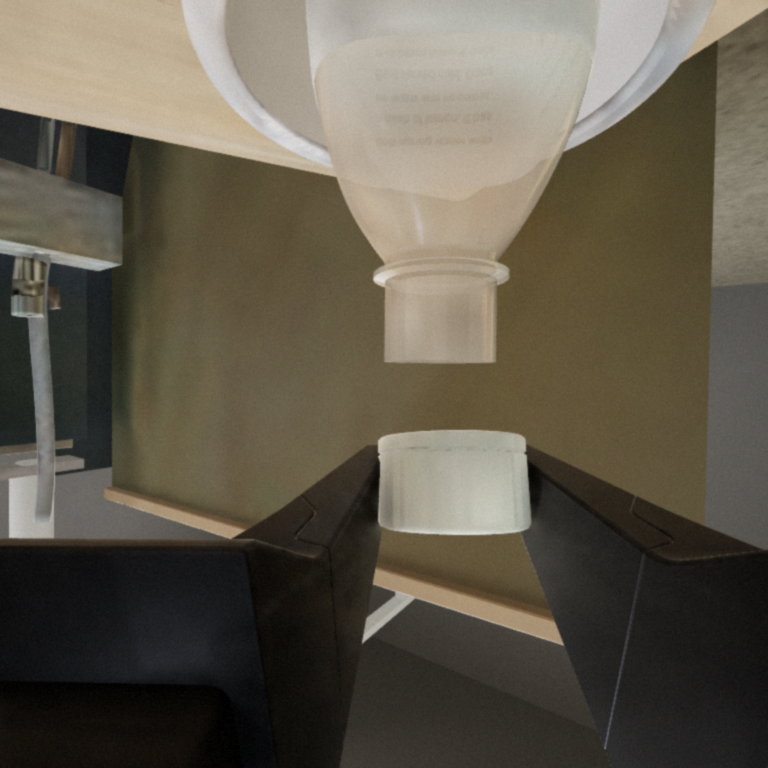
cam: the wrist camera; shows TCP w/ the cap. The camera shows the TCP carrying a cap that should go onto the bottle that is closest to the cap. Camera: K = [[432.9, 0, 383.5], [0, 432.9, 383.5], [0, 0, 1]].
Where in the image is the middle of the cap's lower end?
[449, 438]
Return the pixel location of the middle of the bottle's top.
[439, 362]
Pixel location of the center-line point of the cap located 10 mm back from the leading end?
[451, 484]
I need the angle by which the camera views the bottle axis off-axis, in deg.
88 degrees
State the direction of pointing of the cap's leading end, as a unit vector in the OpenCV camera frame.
[0.00, -0.97, 0.23]
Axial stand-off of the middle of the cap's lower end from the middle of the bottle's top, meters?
0.0173 m
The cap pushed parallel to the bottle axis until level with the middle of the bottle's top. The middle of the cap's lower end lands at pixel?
[450, 362]
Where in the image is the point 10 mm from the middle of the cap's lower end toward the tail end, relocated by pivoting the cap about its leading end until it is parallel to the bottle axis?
[449, 483]
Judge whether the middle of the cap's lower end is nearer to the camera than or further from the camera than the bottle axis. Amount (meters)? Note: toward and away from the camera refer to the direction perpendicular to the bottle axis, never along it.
Unclear from this view: somewhere between 0.0230 m nearer and 0.0040 m further. I'd look again from closer, or from another side.
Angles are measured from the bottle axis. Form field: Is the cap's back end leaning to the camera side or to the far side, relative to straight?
The back end leans 14° to the camera side.
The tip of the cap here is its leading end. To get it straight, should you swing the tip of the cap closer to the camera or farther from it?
closer
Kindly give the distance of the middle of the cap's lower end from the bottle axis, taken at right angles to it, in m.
0.0026 m
